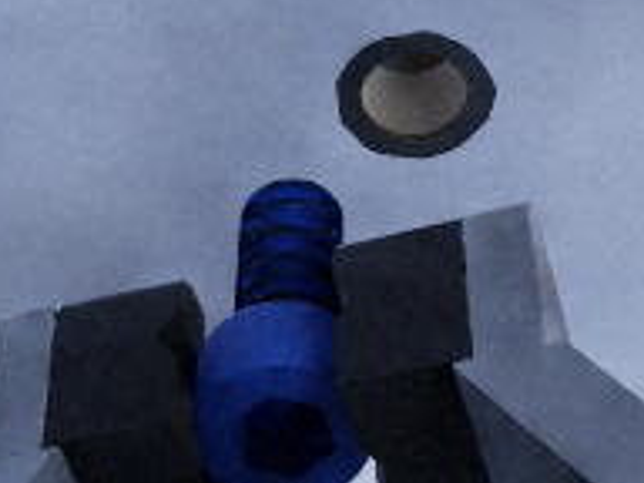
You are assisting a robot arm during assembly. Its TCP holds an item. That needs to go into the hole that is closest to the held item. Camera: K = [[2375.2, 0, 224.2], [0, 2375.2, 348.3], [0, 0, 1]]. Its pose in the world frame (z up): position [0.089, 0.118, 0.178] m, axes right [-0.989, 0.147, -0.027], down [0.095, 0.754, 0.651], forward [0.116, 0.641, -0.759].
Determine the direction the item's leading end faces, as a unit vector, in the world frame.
[-0.03, 0.07, -1.00]
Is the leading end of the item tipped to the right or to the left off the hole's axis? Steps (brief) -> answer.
Leading end at (292, 218)
20 mm back along its center line: (279, 370)
If it were straight, that would be at (290, 383)
The difference has a component of 10.1 px to the left
At about 13.62 px/mm, that's 10.1 / 13.62 = 0.7 mm
Its back end leans asin(0.7 / 20) = 2° that way, so its leading end points to the right
So: Right
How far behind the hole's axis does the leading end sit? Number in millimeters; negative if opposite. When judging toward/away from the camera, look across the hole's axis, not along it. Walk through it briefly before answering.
Leading end at (292, 218), hole at (414, 97)
Gap along the axis ≈ 11.6 mm
Pushed straight in, it lands at (292, 134)
Its miss has a component of 33.1 px away from the viewer
Scale that way ≈ 9.91 px/mm
Offset = 33.1 / 9.91 = 3.3 mm
So: +3.3
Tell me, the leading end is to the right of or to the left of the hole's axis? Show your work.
Leading end at (292, 218), hole at (414, 97)
Gap along the axis ≈ 11.6 mm
Pushed straight in, it lands at (292, 134)
Its miss has a component of 122.7 px to the left
Scale that way ≈ 12.06 px/mm
Offset = 122.7 / 12.06 = 10.2 mm
So: Left
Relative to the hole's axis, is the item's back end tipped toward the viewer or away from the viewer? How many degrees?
4° toward
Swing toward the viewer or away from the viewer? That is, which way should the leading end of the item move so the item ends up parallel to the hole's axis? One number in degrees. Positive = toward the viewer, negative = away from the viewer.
+4
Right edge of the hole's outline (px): (468, 95)
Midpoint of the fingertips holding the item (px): (288, 312)
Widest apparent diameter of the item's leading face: 103 px
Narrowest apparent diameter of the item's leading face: 85 px
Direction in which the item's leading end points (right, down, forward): [0.07, -0.60, 0.80]
